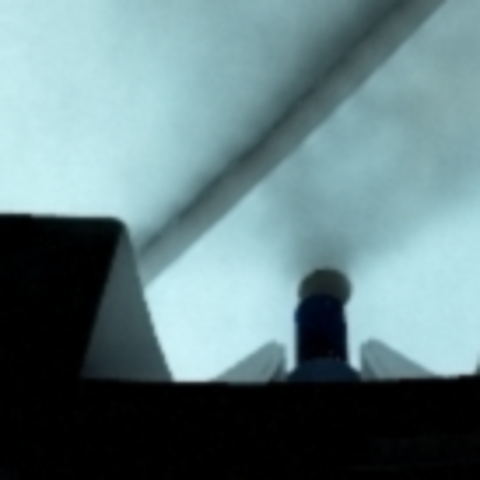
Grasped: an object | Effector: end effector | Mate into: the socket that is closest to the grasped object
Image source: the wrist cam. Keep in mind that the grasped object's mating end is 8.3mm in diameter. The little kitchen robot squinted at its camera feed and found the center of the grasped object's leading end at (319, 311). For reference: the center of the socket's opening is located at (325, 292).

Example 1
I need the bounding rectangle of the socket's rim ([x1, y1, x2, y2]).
[298, 269, 352, 314]
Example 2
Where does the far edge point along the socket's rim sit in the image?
(331, 313)
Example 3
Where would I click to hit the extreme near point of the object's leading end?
(314, 292)
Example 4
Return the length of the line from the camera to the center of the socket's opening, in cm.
18.7 cm
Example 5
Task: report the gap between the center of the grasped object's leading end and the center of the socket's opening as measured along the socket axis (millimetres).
3.5
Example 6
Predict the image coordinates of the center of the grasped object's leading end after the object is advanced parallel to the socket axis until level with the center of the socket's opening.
(316, 301)
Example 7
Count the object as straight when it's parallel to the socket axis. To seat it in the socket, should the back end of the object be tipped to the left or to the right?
right
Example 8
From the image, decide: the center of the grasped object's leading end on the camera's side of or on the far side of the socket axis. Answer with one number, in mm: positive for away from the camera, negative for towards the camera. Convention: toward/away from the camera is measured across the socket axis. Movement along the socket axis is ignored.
+1.3
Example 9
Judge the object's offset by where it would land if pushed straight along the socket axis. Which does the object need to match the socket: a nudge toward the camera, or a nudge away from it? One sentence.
It needs a nudge toward the camera.
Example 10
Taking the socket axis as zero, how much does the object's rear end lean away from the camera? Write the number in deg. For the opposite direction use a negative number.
+2
